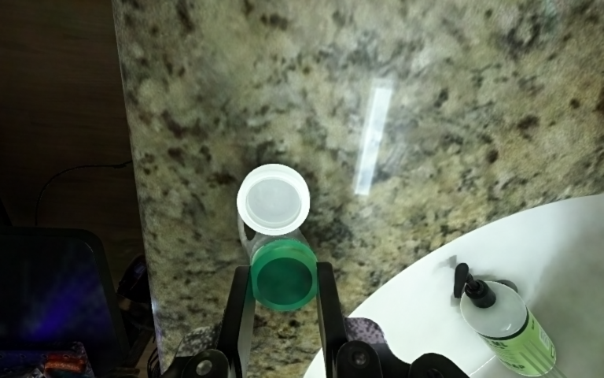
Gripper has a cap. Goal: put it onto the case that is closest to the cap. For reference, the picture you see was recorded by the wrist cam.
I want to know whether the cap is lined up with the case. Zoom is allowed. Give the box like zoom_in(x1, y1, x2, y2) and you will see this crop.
zoom_in(210, 190, 350, 330)
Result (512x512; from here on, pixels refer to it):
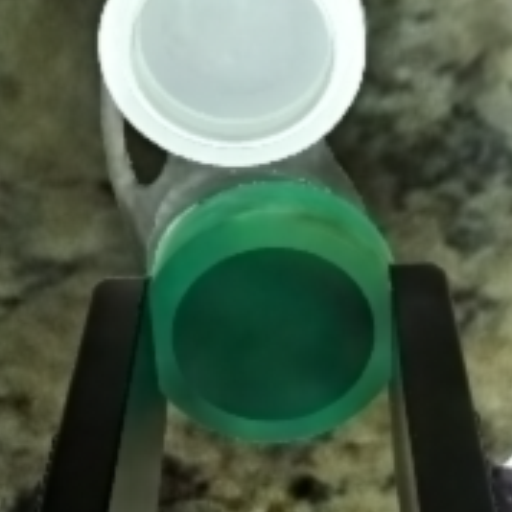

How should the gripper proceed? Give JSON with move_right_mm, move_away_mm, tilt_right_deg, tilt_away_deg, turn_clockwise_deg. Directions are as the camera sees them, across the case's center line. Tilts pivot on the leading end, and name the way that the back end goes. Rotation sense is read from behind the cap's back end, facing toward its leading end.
{"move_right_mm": -3.5, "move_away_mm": 1.7, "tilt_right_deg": -1, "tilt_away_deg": 7, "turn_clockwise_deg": 0}
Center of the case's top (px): (248, 270)
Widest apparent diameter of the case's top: 206 px
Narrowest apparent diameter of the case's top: 165 px
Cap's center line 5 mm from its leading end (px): (274, 315)
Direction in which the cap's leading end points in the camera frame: [-0.06, -0.28, 0.96]
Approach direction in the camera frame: [-0.04, -0.39, 0.92]
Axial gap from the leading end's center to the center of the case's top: 5.9 mm
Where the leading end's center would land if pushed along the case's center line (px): (275, 261)
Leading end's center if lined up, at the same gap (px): (246, 301)
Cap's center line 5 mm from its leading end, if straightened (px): (273, 319)
